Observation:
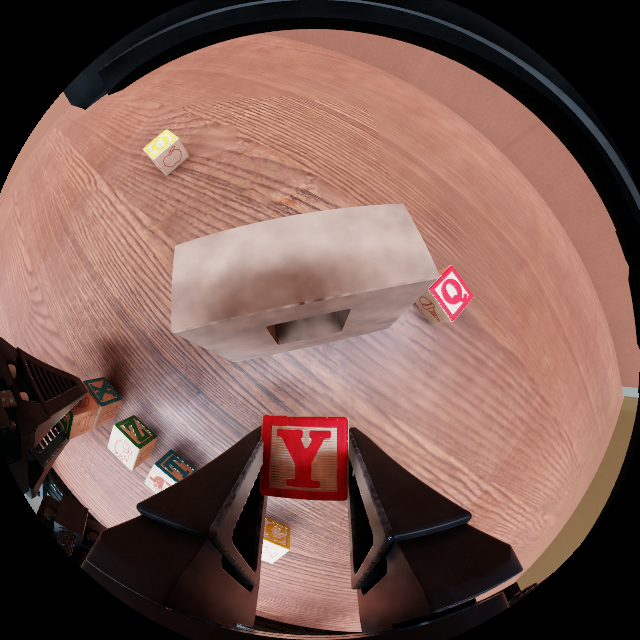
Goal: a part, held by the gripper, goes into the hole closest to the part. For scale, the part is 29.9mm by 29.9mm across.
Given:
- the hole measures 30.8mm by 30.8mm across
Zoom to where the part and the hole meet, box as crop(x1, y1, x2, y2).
crop(140, 220, 450, 530)
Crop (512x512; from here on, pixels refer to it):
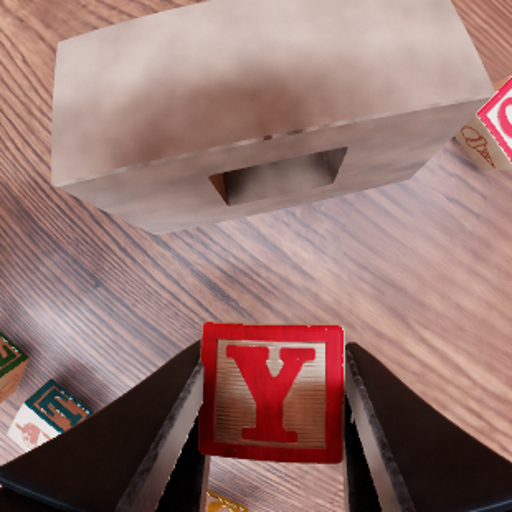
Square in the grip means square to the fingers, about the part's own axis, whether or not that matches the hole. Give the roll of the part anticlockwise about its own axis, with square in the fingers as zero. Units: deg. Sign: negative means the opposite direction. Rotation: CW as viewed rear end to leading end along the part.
7
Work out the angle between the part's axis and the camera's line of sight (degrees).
88°
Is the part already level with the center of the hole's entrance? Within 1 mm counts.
no
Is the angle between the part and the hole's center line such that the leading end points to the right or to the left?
right
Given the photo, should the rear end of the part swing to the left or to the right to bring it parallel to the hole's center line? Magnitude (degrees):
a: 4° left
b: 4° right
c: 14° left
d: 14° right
d
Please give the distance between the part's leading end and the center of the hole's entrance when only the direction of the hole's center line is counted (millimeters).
35 mm
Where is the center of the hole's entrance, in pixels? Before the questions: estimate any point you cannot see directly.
(279, 180)
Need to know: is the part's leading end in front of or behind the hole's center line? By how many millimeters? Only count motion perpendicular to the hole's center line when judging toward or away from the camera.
behind, 2 mm
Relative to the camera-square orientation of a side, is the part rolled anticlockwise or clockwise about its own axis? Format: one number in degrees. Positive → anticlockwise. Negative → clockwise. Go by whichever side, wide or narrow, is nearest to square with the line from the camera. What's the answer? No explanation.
8
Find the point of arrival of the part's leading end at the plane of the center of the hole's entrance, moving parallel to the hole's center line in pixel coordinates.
(250, 189)
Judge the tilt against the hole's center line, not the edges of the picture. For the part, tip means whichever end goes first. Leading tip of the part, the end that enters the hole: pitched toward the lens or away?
Away
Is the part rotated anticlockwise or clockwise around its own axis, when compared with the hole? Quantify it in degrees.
anticlockwise, 6°
